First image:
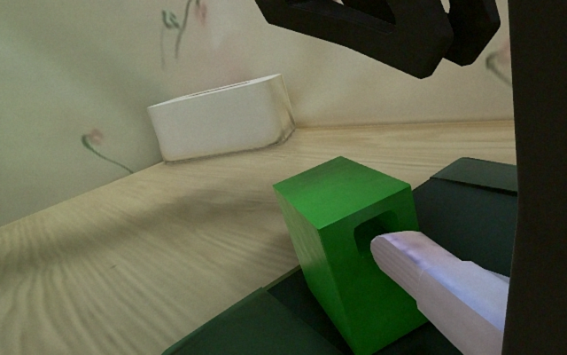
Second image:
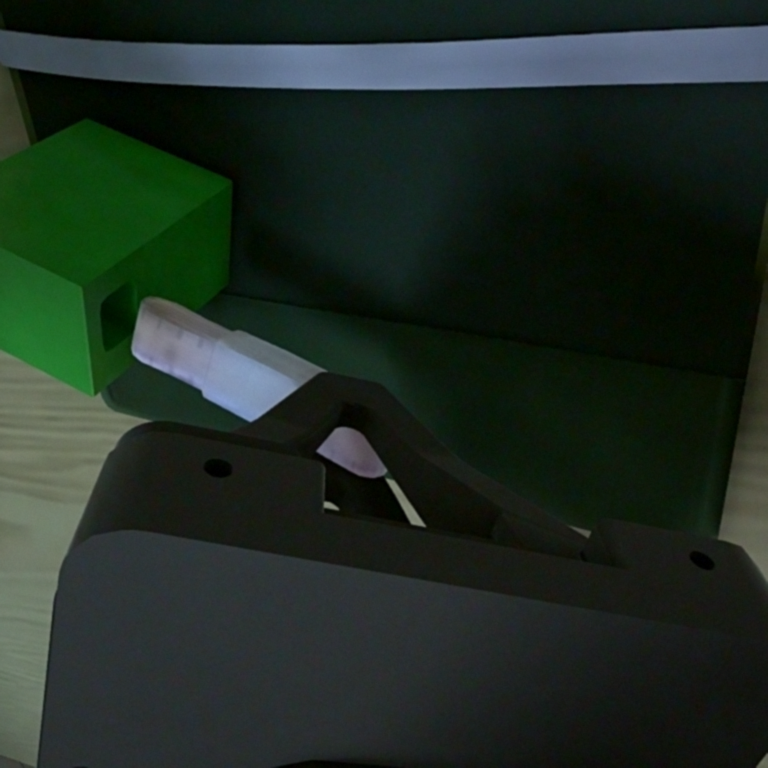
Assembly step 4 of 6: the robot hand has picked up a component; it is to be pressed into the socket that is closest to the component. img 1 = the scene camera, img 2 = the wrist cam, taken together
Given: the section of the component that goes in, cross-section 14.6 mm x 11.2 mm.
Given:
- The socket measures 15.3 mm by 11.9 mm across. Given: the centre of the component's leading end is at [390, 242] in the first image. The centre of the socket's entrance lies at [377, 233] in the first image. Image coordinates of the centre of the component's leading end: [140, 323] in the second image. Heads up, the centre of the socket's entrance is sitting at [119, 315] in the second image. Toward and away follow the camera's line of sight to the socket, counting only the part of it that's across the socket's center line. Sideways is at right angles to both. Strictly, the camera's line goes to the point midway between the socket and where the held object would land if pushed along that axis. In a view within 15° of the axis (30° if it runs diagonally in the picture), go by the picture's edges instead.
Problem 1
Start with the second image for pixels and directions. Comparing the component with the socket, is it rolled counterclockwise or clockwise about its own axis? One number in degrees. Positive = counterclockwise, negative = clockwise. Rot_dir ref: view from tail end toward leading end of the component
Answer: -19
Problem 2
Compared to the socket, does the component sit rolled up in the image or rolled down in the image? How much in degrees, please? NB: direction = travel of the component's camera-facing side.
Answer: Up, 19°
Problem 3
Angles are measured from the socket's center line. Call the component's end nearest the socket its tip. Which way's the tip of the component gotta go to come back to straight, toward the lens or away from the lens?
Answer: Away
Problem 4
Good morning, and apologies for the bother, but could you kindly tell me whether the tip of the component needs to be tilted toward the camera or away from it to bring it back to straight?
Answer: Away
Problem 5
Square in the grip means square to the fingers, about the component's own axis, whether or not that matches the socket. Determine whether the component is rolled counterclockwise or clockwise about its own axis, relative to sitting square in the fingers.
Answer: Clockwise
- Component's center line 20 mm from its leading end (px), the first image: [440, 281]
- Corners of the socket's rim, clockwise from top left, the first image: [351, 227], [395, 206], [402, 239], [360, 260]
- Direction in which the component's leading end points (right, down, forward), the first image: [-0.30, -0.28, 0.91]
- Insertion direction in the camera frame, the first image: [-0.32, -0.25, 0.91]
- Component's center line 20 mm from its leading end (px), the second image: [217, 360]
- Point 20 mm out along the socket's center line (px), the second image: [194, 352]
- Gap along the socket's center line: 5.4 mm
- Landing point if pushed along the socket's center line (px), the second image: [121, 313]
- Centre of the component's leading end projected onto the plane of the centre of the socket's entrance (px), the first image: [379, 234]
